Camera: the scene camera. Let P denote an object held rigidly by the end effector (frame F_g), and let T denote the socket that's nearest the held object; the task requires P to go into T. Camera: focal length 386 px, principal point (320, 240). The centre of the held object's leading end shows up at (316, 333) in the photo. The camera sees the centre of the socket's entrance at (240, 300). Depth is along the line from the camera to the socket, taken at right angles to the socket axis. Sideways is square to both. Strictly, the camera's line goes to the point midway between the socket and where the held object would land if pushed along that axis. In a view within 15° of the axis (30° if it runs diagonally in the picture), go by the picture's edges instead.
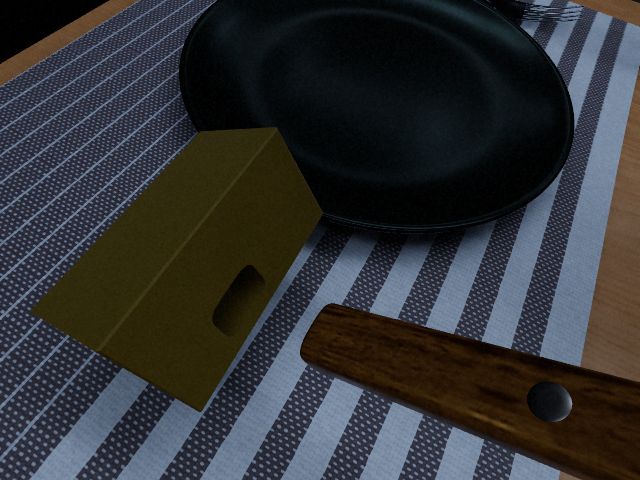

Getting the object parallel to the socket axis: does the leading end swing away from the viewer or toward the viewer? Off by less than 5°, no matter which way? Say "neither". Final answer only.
toward
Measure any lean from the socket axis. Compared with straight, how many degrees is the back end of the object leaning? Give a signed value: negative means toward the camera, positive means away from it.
-14°
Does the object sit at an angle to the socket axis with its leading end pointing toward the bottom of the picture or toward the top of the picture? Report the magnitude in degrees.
0°
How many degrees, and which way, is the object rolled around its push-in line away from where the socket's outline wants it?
2° counterclockwise.
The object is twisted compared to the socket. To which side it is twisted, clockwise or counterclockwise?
Counterclockwise
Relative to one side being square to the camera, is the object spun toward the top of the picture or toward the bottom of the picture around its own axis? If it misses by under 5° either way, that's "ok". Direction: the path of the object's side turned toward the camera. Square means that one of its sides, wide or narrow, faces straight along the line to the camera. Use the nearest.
up
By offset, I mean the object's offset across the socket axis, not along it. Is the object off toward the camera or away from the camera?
away from the camera
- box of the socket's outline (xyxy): [212, 265, 264, 336]
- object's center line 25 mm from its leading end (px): (392, 358)
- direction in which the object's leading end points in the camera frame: [-0.66, -0.04, 0.75]
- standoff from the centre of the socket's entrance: 22 mm
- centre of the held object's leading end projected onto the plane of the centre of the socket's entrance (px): (257, 314)
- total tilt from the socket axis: 14°
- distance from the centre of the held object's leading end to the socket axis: 9 mm
